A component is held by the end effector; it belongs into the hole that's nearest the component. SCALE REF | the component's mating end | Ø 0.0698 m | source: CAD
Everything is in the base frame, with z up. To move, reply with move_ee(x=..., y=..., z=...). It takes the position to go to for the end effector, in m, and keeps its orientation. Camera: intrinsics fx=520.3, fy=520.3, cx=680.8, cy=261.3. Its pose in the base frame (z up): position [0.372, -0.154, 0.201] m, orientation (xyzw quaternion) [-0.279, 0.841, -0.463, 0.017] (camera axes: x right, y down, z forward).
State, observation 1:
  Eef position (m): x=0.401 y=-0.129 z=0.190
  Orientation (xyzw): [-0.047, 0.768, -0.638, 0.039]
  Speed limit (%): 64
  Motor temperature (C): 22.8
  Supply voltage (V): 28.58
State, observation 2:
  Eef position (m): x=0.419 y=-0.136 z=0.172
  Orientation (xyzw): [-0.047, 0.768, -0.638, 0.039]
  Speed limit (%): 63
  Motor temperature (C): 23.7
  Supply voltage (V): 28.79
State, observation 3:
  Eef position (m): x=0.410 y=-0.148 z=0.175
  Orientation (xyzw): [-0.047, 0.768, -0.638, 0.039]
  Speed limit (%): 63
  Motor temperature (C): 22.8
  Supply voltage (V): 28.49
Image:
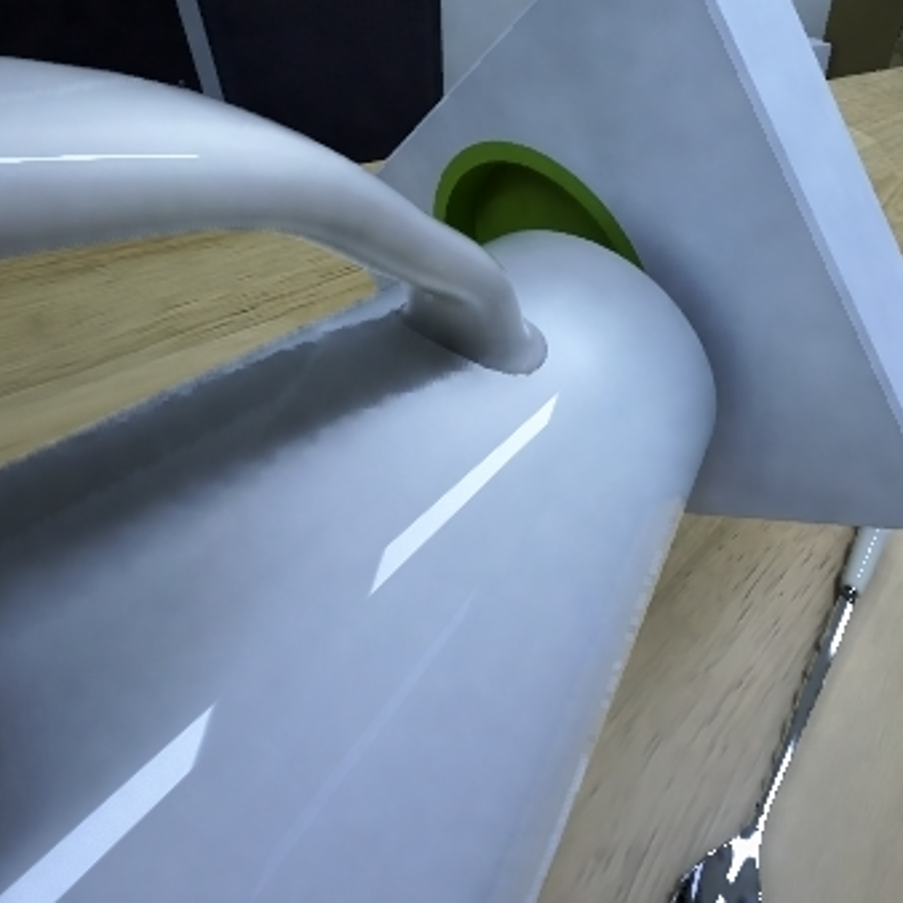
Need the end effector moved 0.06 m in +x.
move_ee(x=0.470, y=-0.148, z=0.175)

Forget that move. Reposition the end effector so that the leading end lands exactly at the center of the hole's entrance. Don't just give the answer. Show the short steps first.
Now at x=0.410 y=-0.148 z=0.175
Move by x=0.023 y=-0.010 z=0.000
x: 0.410 + 0.023 = 0.433
y: -0.148 - 0.010 = -0.158
z: 0.175 + 0.000 = 0.175
Answer: move_ee(x=0.433, y=-0.158, z=0.175)

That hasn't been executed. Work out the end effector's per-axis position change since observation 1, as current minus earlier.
x=0.009 y=-0.019 z=-0.015
